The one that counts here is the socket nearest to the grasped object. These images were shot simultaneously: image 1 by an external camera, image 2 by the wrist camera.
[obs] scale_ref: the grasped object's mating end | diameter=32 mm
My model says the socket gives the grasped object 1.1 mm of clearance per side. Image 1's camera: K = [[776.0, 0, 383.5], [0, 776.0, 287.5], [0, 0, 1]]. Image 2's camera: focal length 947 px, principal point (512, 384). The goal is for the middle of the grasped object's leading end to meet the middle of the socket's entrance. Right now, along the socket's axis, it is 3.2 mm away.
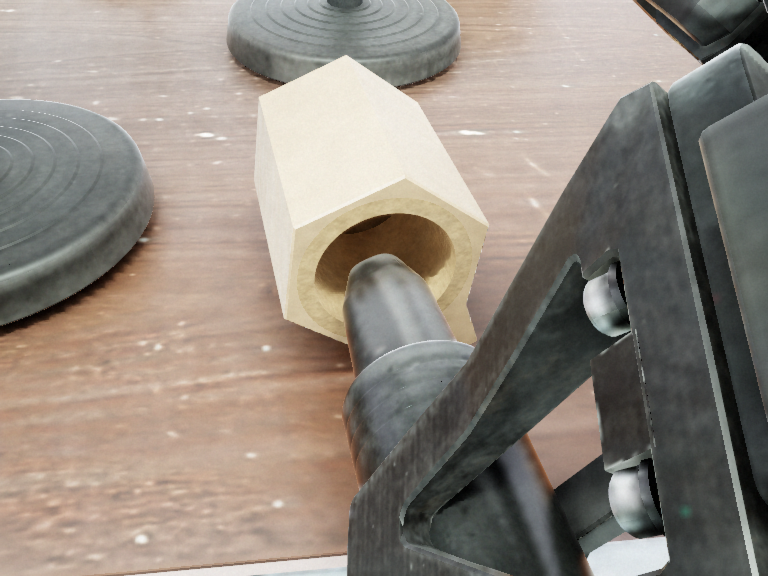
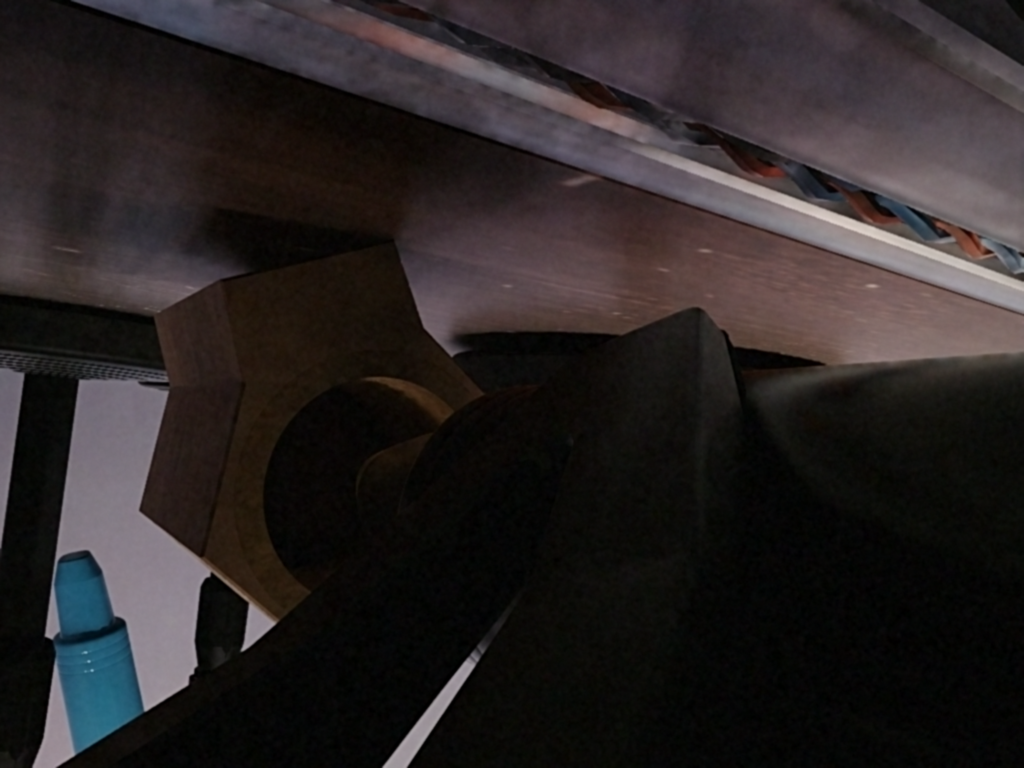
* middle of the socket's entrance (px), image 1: (386, 273)
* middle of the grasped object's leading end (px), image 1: (379, 280)
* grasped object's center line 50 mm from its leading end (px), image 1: (441, 454)
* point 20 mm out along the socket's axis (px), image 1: (408, 331)
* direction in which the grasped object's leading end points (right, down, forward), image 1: [-0.23, -0.65, 0.73]
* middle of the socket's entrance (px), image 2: (379, 492)
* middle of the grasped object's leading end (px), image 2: (401, 501)
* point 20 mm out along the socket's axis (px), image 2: (433, 505)
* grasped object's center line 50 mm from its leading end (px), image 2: (593, 541)
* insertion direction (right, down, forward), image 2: [-0.48, 0.01, 0.88]
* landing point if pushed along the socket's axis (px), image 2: (393, 499)
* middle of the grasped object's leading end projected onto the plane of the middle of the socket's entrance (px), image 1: (376, 272)
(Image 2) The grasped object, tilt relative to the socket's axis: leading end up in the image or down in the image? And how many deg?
down, 1 degree
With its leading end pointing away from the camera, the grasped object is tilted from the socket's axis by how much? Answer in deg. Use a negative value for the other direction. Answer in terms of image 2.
0
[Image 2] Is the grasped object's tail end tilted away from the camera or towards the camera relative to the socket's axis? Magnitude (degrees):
0 degrees
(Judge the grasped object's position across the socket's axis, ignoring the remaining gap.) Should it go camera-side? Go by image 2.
Yes.
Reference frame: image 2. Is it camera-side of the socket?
No.
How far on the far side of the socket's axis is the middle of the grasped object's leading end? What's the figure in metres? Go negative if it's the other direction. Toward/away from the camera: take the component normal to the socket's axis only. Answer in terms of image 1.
-0.002
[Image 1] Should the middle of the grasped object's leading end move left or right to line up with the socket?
right
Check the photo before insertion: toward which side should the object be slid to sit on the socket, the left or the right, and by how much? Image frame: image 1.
The right, 2 mm
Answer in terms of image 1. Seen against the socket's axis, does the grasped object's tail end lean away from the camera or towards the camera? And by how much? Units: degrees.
away, 1 degree
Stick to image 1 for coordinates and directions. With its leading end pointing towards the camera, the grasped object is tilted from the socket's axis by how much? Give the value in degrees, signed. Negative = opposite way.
1
